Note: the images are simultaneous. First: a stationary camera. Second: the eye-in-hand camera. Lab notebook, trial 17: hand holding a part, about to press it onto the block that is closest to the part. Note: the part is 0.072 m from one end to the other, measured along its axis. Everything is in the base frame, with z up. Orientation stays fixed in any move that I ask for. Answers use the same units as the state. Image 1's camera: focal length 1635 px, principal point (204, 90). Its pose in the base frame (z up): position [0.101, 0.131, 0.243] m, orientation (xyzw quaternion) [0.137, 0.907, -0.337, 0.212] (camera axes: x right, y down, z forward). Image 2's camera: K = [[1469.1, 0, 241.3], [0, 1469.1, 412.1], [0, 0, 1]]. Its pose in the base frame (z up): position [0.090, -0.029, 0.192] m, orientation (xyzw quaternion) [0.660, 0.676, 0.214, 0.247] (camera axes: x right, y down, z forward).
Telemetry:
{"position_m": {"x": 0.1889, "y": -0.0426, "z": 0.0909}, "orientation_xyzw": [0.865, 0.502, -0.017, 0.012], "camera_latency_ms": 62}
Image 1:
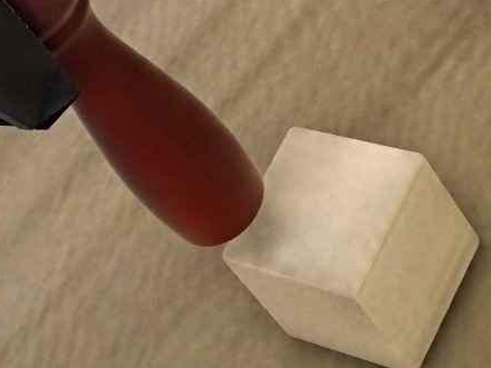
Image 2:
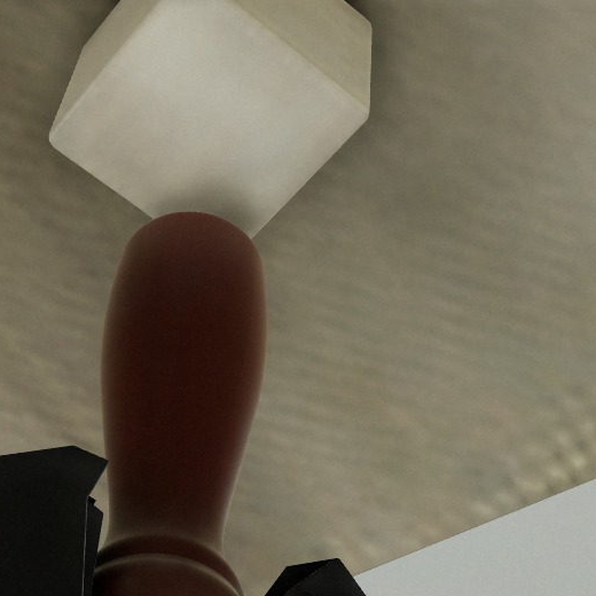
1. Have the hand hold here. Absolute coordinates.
{"x": 0.1889, "y": -0.0426, "z": 0.0909}
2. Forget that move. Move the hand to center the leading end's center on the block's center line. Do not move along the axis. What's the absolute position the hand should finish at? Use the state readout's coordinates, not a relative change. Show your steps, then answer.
Now at {"x": 0.1889, "y": -0.0426, "z": 0.0909}
Move by {"x": -0.0144, "y": 0.0012, "z": 0.0000}
x: 0.1889 - 0.0144 = 0.1745
y: -0.0426 + 0.0012 = -0.0414
z: 0.0909 + 0.0000 = 0.0909
=> {"x": 0.1745, "y": -0.0414, "z": 0.0909}
